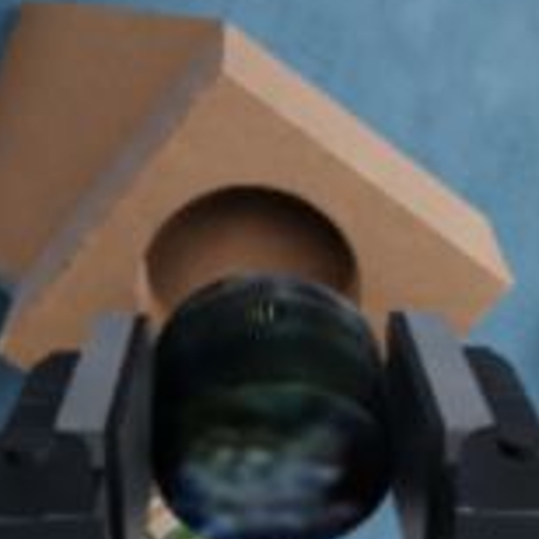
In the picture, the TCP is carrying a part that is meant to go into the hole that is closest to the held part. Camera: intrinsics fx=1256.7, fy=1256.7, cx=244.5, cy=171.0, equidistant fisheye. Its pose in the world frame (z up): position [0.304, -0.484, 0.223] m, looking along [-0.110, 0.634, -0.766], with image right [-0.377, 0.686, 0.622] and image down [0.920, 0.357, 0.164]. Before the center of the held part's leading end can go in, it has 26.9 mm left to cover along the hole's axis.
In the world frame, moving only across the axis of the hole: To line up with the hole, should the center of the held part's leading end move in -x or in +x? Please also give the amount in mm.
+x, 3.8 mm
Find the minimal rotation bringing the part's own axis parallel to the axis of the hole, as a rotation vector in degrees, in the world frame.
[6, -7, -8]
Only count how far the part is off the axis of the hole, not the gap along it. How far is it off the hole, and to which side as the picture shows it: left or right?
2.3 mm to the right
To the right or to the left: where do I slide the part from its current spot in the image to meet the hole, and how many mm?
To the left, 2.3 mm
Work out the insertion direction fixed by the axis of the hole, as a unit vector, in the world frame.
[-0.44, 0.46, -0.77]
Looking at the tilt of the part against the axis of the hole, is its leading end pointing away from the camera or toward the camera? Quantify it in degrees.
Toward, 12°
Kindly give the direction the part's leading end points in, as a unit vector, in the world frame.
[-0.59, 0.31, -0.74]
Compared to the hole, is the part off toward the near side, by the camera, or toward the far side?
Toward the near side, 3.6 mm.
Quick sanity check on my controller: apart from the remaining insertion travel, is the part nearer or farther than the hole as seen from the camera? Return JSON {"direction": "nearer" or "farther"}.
{"direction": "nearer"}
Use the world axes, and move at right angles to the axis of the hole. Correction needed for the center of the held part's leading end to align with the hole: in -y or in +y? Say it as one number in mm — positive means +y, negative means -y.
+0.5
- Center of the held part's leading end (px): [267, 362]
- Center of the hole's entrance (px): [250, 292]
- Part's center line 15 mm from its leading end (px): [272, 445]
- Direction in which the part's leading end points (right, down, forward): [-0.03, -0.55, 0.83]
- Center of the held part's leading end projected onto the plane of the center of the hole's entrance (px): [264, 270]
